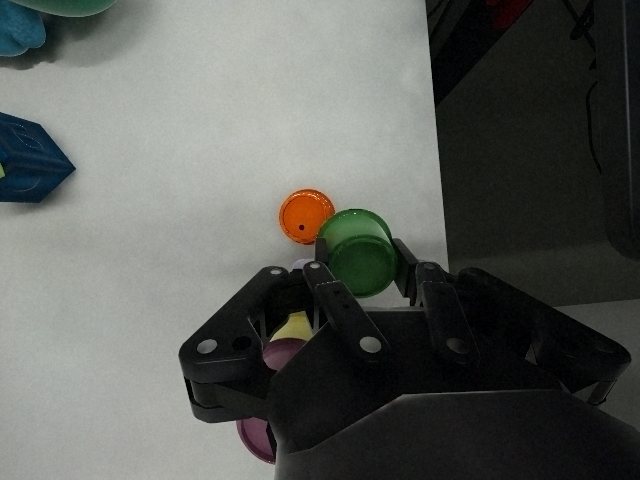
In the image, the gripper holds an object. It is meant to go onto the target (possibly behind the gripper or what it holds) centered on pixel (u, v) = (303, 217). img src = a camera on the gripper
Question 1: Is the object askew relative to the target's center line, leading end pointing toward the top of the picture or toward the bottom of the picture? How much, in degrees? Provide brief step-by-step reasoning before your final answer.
Leading end at (353, 244)
30 mm back along its center line: (360, 264)
If it were straight, that would be at (356, 250)
The difference has a component of 14.5 px toward the bottom of the picture
At about 1.63 px/mm, that's 14.5 / 1.63 = 8.9 mm
Its rear end leans asin(8.9 / 30) = 17° that way, so its leading end points toward the top of the picture
=> Up, 17°

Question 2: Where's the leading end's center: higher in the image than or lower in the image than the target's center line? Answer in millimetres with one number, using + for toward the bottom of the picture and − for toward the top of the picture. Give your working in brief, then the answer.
Leading end at (353, 244), target at (303, 217)
Gap along the axis ≈ 20.6 mm
Pushed straight on, it lands at (351, 241)
Its miss has a component of 24.1 px toward the bottom of the picture
Scale that way ≈ 1.25 px/mm
Offset = 24.1 / 1.25 = 19.3 mm
=> +19.3

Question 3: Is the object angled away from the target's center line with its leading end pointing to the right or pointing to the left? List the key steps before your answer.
Leading end at (353, 244)
30 mm back along its center line: (360, 264)
If it were straight, that would be at (356, 250)
The difference has a component of 4.4 px to the right
At about 1.66 px/mm, that's 4.4 / 1.66 = 2.7 mm
Its rear end leans asin(2.7 / 30) = 5° that way, so its leading end points to the left
=> Left

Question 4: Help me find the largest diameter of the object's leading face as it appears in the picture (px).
77 px

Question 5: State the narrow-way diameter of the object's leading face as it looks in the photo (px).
69 px

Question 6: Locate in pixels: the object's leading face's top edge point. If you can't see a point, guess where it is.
(355, 207)

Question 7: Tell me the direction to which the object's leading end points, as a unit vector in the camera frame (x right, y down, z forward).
[-0.03, -0.39, 0.92]
